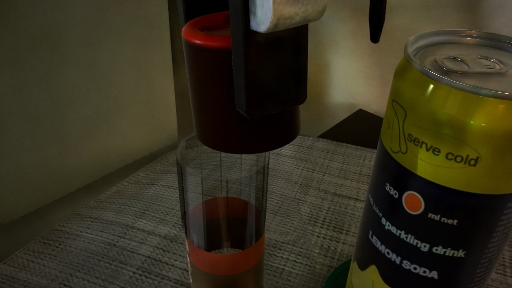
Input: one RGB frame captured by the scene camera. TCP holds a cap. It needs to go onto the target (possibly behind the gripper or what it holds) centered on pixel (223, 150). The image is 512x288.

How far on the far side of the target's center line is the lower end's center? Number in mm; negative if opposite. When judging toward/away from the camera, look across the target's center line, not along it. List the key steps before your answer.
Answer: Lower end at (248, 127), target at (223, 150)
Gap along the axis ≈ 4.0 mm
Pushed straight on, it lands at (247, 136)
Its miss has a component of 14.4 px further from the camera
Scale that way ≈ 1.55 px/mm
Offset = 14.4 / 1.55 = 9.3 mm
=> 9.3
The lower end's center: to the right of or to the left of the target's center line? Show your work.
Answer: Lower end at (248, 127), target at (223, 150)
Gap along the axis ≈ 4.0 mm
Pushed straight on, it lands at (247, 136)
Its miss has a component of 24.0 px to the right
Scale that way ≈ 2.77 px/mm
Offset = 24.0 / 2.77 = 8.7 mm
=> Right
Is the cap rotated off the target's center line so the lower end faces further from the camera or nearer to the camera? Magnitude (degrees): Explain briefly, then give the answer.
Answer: Lower end at (248, 127)
10 mm back along its center line: (246, 102)
If it were straight, that would be at (248, 103)
The difference has a component of 1.0 px further from the camera
At about 1.37 px/mm, that's 1.0 / 1.37 = 0.7 mm
Its back end leans asin(0.7 / 10) = 4° that way, so its lower end points nearer to the camera
=> Nearer, 4 degrees
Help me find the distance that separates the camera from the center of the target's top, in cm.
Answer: 15.5 cm
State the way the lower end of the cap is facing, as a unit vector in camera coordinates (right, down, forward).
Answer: [0.03, 0.86, 0.50]
